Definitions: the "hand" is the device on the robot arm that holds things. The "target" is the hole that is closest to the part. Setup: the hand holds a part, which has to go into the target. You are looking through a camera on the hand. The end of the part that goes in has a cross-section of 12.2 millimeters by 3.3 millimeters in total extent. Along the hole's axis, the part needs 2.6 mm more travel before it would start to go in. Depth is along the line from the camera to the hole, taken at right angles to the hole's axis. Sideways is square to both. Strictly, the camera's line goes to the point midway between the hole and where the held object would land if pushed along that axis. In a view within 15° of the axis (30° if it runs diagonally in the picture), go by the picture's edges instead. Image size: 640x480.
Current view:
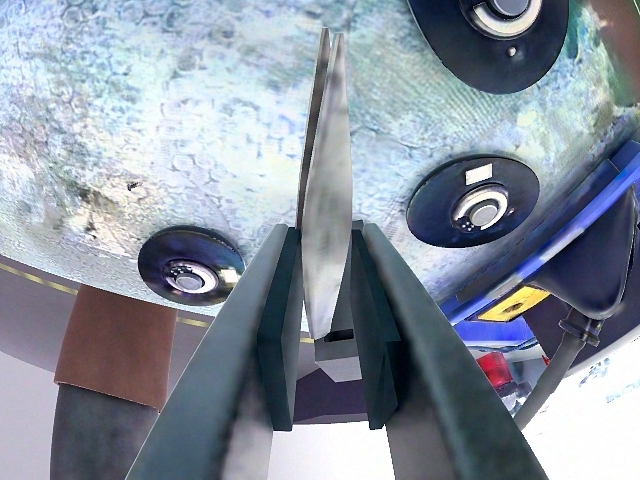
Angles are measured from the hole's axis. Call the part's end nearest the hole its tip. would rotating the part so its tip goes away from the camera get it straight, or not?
no
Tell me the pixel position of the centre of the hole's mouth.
(338, 335)
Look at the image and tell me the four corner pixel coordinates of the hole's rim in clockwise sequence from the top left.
(323, 332), (352, 328), (354, 338), (324, 342)
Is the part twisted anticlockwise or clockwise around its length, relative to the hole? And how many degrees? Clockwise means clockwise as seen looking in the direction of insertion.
Anticlockwise, 20 degrees
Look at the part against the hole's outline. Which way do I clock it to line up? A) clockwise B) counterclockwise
A
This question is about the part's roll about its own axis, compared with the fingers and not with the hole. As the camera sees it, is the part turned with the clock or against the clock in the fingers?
against
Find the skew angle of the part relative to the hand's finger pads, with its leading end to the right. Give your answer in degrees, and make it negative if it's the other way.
-1
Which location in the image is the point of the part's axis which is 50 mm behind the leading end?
(321, 281)
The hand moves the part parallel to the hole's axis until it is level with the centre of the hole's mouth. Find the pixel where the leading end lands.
(321, 337)
